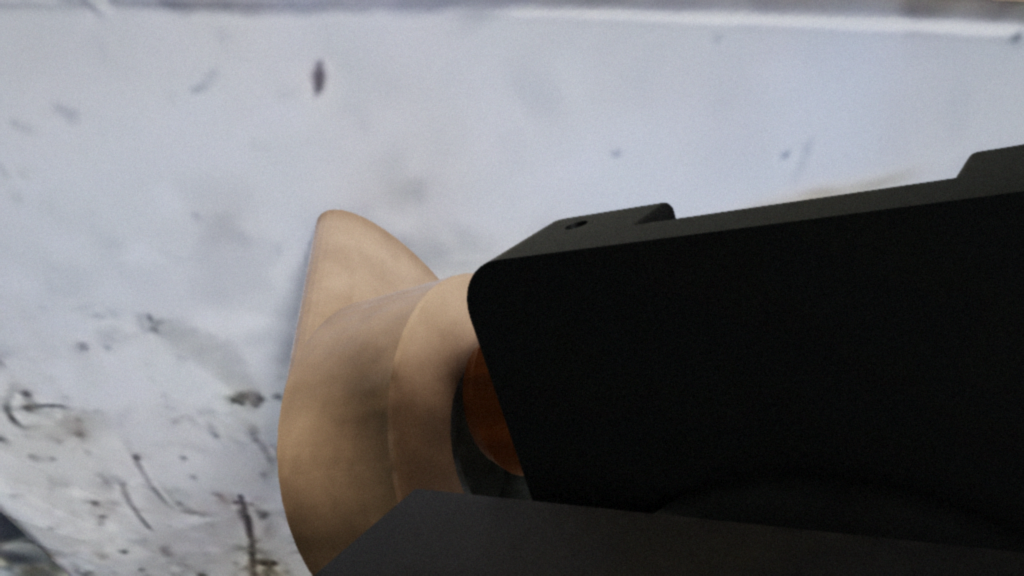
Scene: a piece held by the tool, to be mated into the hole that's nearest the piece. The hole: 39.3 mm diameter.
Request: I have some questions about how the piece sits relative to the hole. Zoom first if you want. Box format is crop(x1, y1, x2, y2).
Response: crop(280, 216, 640, 576)
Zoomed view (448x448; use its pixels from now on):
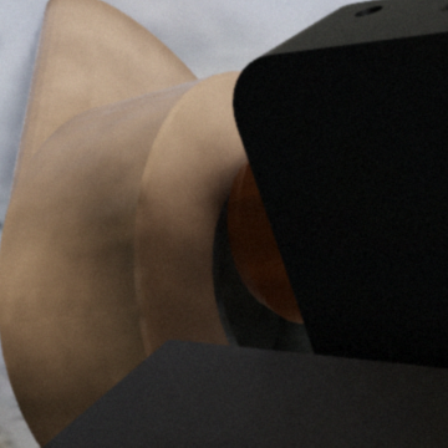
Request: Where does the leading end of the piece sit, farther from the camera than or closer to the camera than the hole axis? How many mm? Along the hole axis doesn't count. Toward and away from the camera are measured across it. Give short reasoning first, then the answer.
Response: Leading end at [274, 230], hole at [279, 279]
Gap along the axis ≈ 3.6 mm
Pushed straight in, it lands at [259, 232]
Its miss has a component of 12.5 px closer to the camera
Scale that way ≈ 2.79 px/mm
Offset = 12.5 / 2.79 = 4.5 mm
Final answer: Closer, 4.5 mm
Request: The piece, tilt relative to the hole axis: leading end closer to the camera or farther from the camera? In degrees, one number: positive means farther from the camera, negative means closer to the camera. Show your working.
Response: If it were straight, the piece would be seen about 57° from end-on
It's seen about 56° from end-on
Its back end leans 57 - 56 = 1° closer to the camera, so its leading end points farther from the camera
Final answer: 1
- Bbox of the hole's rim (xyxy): [219, 181, 330, 381]
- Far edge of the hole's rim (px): [328, 269]
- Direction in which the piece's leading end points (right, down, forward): [-0.83, 0.19, 0.53]
